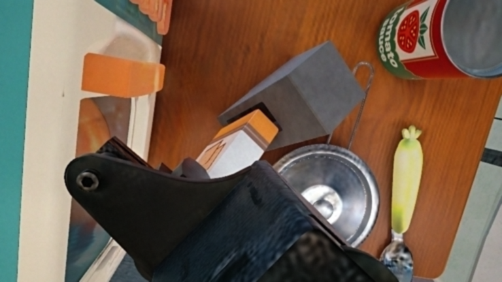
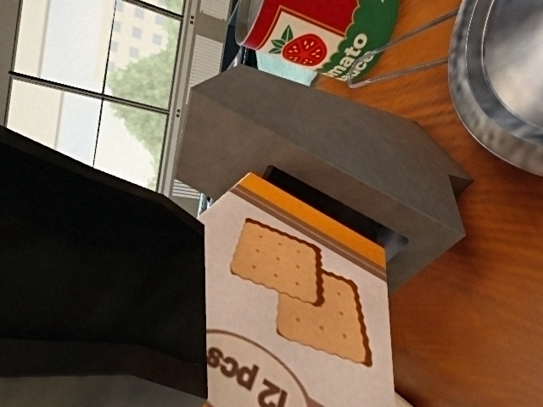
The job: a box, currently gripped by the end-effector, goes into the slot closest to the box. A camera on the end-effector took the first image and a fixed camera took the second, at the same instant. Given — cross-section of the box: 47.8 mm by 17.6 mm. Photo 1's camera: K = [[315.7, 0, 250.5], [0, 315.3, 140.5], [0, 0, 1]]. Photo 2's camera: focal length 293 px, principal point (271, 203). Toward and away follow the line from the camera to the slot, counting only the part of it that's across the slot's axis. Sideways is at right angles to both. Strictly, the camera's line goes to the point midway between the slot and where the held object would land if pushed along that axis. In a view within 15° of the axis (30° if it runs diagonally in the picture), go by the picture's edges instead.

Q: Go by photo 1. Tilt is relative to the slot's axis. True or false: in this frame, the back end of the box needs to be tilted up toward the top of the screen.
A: True
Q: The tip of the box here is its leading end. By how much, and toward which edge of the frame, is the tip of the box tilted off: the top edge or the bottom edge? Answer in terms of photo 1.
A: 10° toward the top edge
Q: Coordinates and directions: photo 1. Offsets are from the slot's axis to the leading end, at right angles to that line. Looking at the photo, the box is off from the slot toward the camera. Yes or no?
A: Yes
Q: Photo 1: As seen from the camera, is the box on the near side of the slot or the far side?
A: near
